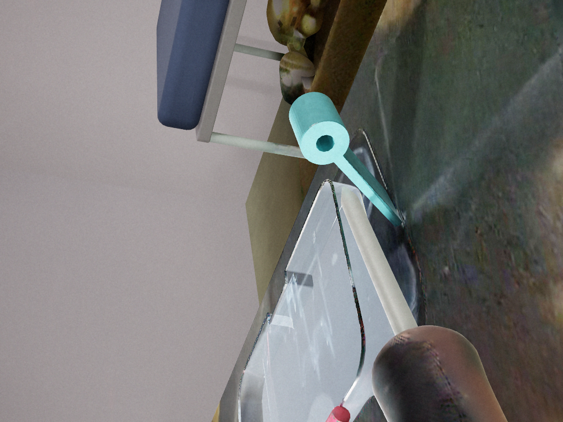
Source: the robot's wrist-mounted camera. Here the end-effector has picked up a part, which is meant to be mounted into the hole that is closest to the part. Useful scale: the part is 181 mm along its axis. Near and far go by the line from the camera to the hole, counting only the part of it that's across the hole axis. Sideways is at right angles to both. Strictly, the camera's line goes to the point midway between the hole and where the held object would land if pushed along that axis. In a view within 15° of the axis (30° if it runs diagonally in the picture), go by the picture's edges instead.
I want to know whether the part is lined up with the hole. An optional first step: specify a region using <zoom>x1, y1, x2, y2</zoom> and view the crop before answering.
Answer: <zoom>280, 110, 440, 270</zoom>
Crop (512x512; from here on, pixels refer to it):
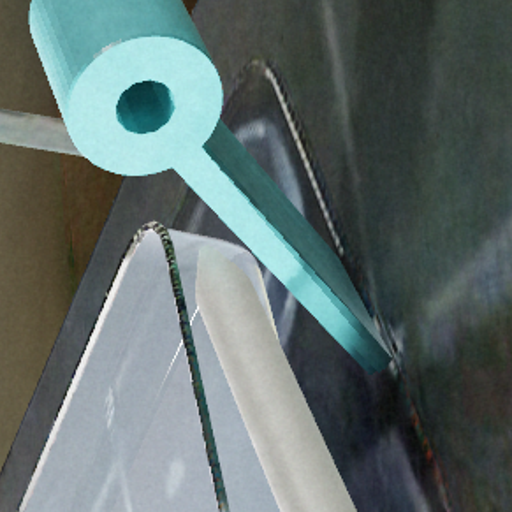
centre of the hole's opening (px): (145, 107)
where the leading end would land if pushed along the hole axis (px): (142, 106)
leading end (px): (206, 252)
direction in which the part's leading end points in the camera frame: [-0.12, -0.51, 0.85]
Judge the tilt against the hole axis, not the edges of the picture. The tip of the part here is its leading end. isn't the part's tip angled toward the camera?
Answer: no
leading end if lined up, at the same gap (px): (210, 252)
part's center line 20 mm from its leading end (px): (251, 358)
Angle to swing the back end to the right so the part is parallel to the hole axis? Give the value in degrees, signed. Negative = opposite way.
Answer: 1
